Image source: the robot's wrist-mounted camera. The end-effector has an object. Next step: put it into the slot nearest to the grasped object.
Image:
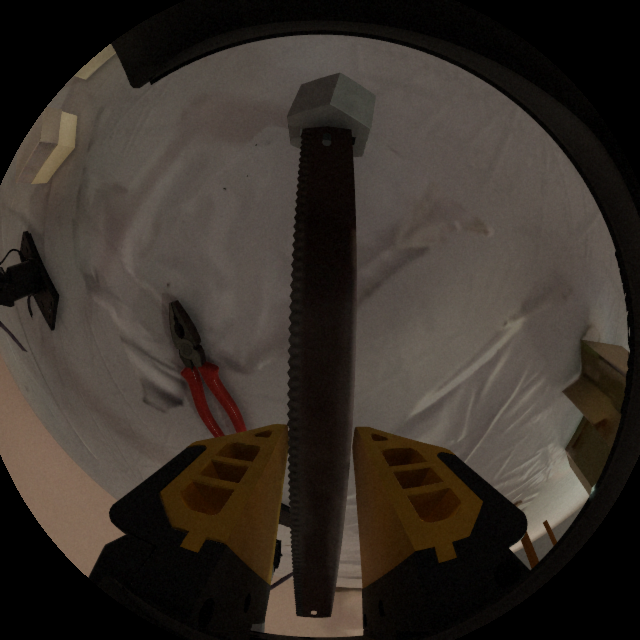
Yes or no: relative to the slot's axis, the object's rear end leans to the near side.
yes
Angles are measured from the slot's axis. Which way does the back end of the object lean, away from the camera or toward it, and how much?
Toward the camera, 5.3 degrees.
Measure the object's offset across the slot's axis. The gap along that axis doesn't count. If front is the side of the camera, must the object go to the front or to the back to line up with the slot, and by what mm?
To the back, 9.3 mm.
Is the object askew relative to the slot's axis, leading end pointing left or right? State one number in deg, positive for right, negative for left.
-8.7
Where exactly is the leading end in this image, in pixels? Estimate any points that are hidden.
[327, 127]
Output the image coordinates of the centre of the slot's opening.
[327, 136]
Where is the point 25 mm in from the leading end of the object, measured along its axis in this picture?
[326, 158]
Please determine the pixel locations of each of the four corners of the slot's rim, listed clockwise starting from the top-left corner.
[299, 128], [355, 137], [354, 145], [300, 136]
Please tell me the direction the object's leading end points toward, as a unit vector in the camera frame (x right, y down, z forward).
[0.03, -1.00, 0.07]
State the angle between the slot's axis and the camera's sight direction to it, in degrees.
46.7
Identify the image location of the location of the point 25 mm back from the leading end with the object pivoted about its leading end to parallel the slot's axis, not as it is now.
[317, 159]
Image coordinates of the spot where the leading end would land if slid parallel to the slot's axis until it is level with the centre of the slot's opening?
[327, 125]
